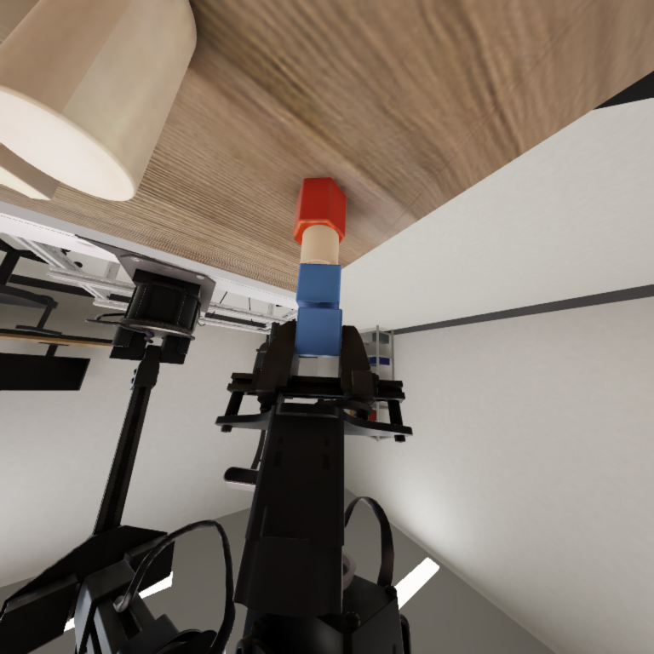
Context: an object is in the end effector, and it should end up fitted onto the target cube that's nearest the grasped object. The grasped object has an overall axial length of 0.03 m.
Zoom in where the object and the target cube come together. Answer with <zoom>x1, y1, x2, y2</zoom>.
<zoom>260, 290, 360, 390</zoom>
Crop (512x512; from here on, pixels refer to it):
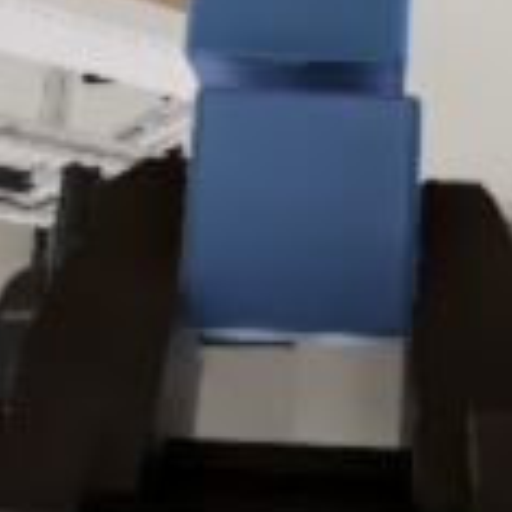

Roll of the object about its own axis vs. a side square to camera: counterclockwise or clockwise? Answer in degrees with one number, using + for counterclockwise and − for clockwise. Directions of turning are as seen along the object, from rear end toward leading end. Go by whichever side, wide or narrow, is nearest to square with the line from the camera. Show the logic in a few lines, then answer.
Across its leading end, its midline runs from (208, 114) to (414, 124)
Square to the camera, that would run from (208, 113) to (414, 125)
So it's rolled about 2° counterclockwise
Answer: 2

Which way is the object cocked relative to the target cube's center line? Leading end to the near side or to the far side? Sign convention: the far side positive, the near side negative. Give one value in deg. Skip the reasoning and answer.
-2
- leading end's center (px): (311, 119)
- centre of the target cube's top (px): (300, 95)
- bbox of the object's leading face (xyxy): [193, 82, 423, 149]
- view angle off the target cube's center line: 71 degrees
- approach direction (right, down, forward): [0.06, -0.97, 0.24]
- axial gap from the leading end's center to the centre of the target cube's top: 4.2 mm
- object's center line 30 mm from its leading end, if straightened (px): (296, 335)
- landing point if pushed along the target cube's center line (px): (313, 91)
